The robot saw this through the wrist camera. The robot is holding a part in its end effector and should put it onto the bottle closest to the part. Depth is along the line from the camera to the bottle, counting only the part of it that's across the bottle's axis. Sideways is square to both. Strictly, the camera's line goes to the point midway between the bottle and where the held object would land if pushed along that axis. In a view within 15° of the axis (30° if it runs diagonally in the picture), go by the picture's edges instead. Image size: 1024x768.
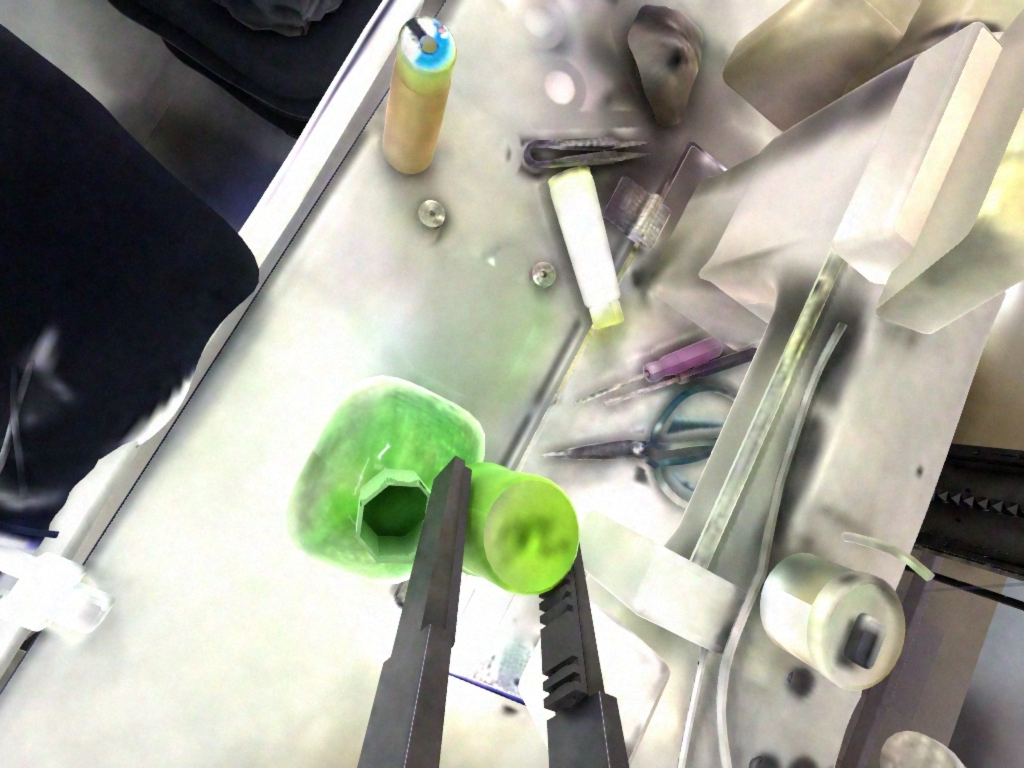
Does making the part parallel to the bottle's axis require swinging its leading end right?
Yes
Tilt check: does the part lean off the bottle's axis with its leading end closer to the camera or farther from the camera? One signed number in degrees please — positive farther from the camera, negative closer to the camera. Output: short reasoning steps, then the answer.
Leading end at (483, 517)
30 mm back along its center line: (525, 525)
If it were straight, that would be at (507, 544)
The difference has a component of 4.9 px closer to the camera
At about 3.36 px/mm, that's 4.9 / 3.36 = 1.5 mm
Its back end leans asin(1.5 / 30) = 3° that way, so its leading end points farther from the camera
Final answer: 3
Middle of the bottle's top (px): (399, 522)
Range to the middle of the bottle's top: 18.7 cm
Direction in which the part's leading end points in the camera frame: [-0.46, 0.16, 0.87]
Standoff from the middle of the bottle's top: 16.2 mm
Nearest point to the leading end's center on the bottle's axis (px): (403, 535)
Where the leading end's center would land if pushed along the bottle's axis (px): (472, 506)
